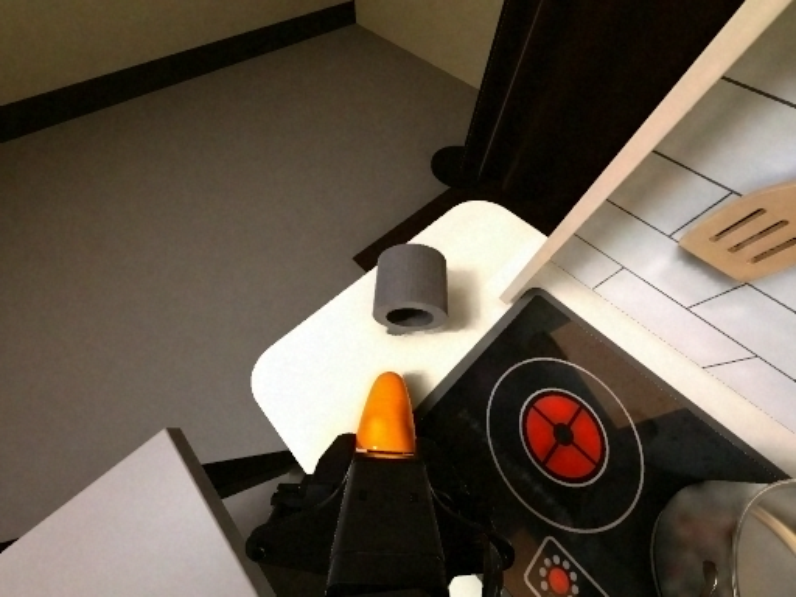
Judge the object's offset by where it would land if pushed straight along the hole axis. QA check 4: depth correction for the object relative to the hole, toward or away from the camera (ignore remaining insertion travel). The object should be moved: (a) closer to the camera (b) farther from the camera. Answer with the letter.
a

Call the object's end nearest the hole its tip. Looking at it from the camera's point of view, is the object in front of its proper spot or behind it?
behind

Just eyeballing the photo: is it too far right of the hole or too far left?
It's too far left.
